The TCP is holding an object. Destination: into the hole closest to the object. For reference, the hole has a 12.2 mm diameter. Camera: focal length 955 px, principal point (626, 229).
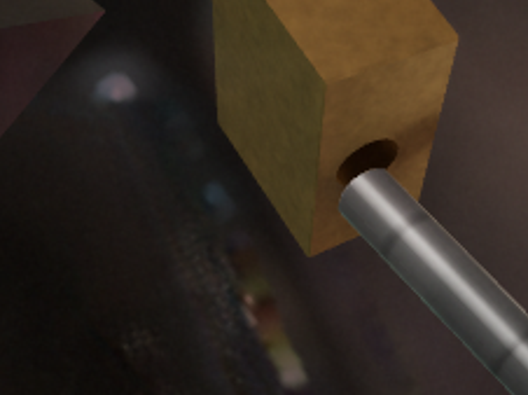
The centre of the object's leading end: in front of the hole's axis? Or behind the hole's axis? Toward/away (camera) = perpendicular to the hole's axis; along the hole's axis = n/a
behind
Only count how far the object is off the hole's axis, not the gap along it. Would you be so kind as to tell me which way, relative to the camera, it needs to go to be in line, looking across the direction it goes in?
Toward the camera
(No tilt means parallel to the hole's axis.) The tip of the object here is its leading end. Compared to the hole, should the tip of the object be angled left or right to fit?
Right.
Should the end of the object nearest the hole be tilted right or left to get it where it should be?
right
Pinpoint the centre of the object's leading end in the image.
(361, 189)
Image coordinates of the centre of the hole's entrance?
(367, 162)
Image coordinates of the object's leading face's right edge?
(385, 169)
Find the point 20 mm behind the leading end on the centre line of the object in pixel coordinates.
(435, 266)
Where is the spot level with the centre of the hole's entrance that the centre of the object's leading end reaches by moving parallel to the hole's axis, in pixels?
(353, 178)
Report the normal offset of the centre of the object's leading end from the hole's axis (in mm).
4.0
